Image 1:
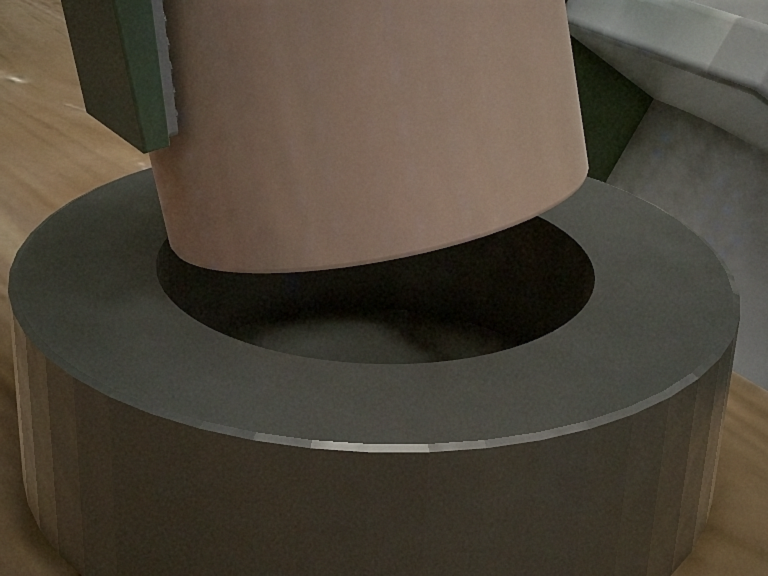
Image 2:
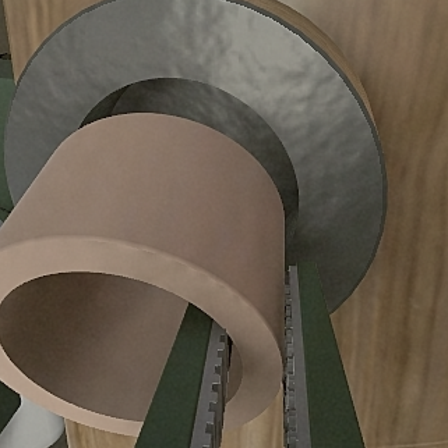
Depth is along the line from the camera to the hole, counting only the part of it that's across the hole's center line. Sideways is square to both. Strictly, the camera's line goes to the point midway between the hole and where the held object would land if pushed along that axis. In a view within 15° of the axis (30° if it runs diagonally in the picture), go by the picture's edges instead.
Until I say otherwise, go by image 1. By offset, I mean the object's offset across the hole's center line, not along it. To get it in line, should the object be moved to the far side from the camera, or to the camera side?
To the camera side, 3.7 mm.
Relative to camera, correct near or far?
Near
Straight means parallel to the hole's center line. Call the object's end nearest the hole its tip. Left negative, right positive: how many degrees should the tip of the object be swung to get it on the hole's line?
-12°
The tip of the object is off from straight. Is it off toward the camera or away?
toward
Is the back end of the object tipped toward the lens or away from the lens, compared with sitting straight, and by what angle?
Away from the lens, 8°
